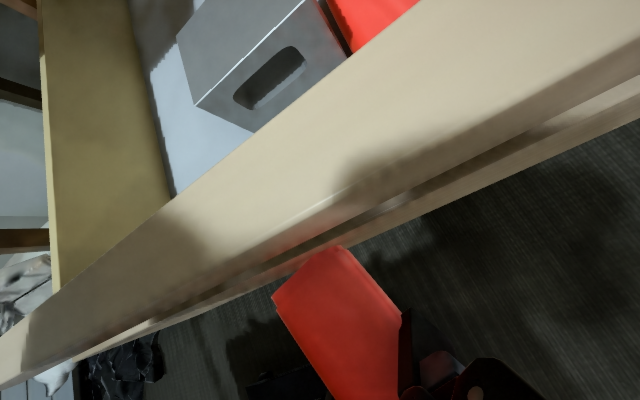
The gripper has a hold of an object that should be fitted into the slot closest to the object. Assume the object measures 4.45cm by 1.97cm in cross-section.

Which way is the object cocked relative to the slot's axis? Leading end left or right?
Left
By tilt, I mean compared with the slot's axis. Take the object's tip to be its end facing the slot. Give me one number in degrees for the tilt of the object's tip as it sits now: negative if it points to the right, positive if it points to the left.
+18°
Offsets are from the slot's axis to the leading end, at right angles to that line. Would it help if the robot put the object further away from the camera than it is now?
No
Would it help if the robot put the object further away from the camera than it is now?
No
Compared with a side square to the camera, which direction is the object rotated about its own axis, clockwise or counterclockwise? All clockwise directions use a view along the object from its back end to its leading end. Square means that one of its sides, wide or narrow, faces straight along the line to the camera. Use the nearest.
Counterclockwise
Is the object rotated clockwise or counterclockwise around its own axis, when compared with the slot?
Clockwise
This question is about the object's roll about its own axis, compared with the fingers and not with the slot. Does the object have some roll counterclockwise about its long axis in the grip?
No
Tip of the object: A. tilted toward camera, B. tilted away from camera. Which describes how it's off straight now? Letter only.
B
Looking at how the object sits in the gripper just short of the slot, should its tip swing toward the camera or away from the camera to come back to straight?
Its tip should swing 10° toward the camera.
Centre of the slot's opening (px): [269, 81]
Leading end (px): [304, 268]
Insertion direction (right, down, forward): [-0.35, -0.90, 0.26]
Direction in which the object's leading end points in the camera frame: [-0.62, -0.69, 0.37]
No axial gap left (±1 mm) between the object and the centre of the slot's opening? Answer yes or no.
No
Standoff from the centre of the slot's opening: 102.4 mm
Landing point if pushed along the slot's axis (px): [249, 106]
